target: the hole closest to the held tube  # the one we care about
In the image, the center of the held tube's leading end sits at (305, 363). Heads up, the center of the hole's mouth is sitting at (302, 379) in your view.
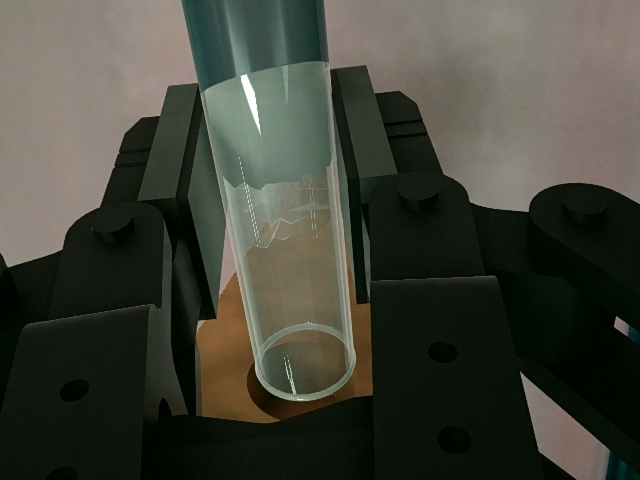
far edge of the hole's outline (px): (303, 340)
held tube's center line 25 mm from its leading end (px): (292, 270)
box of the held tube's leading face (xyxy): [255, 327, 356, 402]
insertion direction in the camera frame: [-0.02, 0.81, 0.59]
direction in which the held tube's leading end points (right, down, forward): [0.09, 0.79, 0.61]
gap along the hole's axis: 6.9 mm
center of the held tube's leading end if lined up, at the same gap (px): (302, 356)
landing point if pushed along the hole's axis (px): (305, 386)
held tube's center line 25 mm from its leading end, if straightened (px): (307, 267)
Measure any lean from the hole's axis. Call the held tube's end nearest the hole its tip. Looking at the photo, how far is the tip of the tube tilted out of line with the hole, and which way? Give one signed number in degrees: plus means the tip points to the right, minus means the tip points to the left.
6°
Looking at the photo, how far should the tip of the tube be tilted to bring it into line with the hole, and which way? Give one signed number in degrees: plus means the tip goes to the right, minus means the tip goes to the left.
-6°
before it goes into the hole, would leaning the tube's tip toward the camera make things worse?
no
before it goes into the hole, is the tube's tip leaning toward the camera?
no
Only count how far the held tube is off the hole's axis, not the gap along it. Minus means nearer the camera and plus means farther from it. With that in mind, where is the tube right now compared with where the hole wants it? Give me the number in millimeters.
-1.9 mm
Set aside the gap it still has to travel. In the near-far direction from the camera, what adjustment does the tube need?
Move it farther from the camera.
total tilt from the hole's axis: 7°
